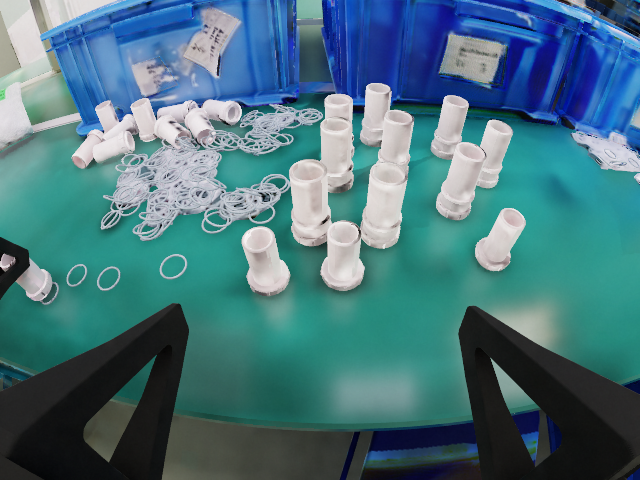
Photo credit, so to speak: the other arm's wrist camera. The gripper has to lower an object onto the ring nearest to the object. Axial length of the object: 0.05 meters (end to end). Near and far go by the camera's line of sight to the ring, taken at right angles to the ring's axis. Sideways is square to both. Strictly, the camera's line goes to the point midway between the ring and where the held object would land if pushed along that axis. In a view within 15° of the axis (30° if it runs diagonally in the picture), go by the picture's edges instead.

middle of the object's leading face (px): (42, 288)
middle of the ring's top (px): (48, 292)
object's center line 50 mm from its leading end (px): (9, 256)
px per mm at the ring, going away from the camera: 0.6
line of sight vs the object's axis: 55.4°
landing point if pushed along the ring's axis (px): (44, 289)
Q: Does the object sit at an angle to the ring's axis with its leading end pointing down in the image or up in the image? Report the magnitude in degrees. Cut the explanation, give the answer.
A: up, 0.8°
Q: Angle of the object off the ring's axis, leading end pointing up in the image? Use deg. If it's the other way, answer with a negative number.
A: 0.8
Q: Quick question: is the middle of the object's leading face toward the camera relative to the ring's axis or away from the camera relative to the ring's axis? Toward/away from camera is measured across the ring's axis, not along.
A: away
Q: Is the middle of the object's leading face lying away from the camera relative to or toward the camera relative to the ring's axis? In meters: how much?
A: away, 0.0090 m
